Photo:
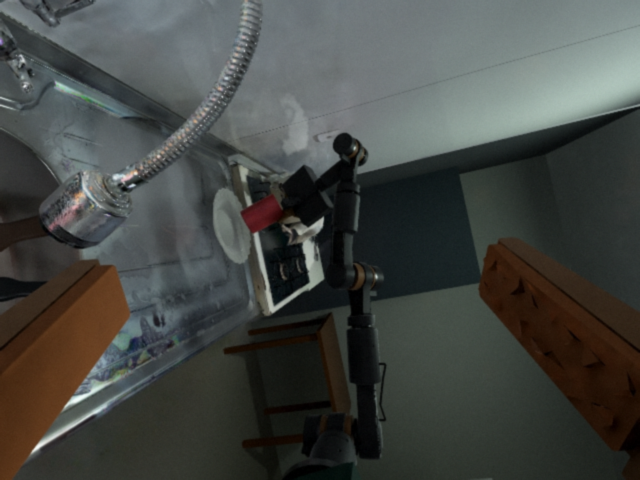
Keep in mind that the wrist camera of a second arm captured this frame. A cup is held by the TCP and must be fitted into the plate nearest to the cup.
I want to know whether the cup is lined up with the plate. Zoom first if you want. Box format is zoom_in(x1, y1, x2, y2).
zoom_in(170, 170, 300, 300)
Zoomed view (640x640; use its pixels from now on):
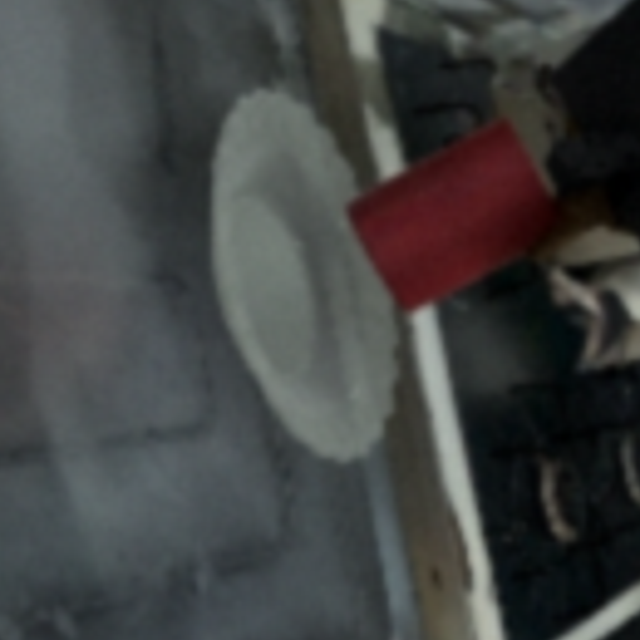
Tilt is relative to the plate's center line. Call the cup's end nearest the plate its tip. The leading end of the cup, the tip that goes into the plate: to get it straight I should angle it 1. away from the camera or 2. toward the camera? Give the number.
1
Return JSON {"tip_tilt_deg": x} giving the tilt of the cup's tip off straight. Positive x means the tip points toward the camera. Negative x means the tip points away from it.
{"tip_tilt_deg": 15}
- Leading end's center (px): (376, 259)
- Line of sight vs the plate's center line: 66°
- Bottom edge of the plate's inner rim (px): (357, 445)
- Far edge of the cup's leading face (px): (385, 261)
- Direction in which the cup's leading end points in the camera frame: [-0.87, 0.48, -0.05]
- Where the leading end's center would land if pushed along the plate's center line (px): (322, 271)
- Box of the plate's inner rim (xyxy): [223, 103, 390, 448]
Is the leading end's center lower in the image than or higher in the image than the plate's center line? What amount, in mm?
Can't tell exactly from this view: somewhere between 9.0 mm higher and 4.0 mm lower. A closer look or another angle would help.
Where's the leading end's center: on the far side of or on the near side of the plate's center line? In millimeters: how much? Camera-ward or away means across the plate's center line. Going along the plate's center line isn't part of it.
Hard to tell from this view: probably between 2.0 mm to the far side and 30.0 mm to the far side. I'd look again from closer, or from another side.
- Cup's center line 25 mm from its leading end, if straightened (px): (416, 250)
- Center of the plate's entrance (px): (314, 275)
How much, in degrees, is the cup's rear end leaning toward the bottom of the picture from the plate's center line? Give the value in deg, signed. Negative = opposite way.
-16
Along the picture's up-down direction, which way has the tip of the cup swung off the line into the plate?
Downward
